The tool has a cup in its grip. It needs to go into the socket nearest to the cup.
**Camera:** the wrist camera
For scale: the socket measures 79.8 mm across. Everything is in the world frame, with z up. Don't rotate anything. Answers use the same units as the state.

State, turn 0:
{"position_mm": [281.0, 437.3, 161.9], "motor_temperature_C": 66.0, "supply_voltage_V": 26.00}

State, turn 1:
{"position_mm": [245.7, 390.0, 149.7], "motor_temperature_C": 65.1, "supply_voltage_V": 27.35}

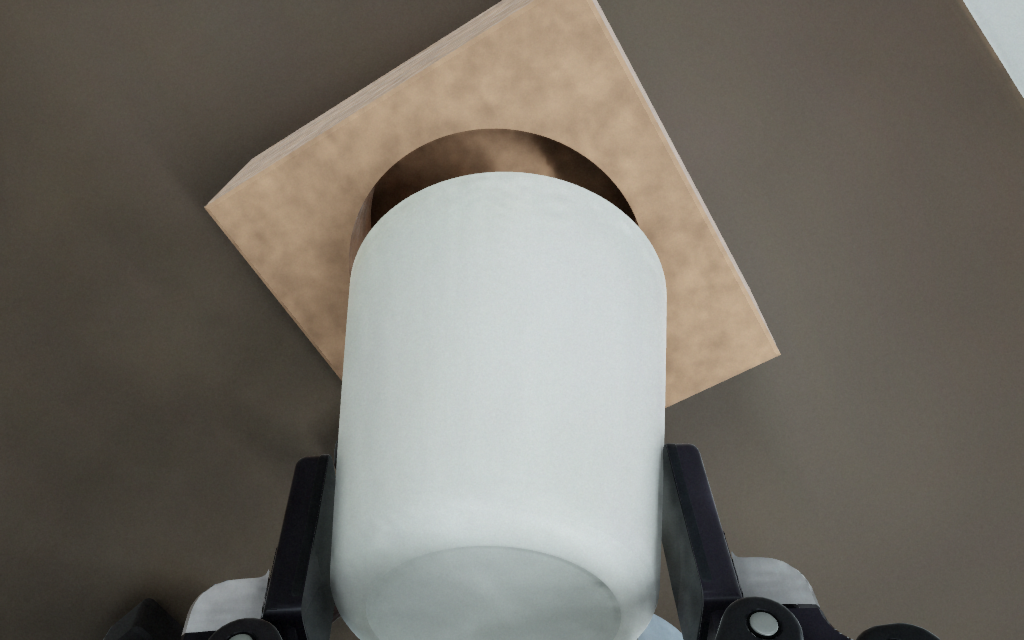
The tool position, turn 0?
[281.0, 437.3, 161.9]
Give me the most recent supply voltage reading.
27.35 V
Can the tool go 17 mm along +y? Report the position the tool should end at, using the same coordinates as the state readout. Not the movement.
[245.7, 407.0, 149.7]
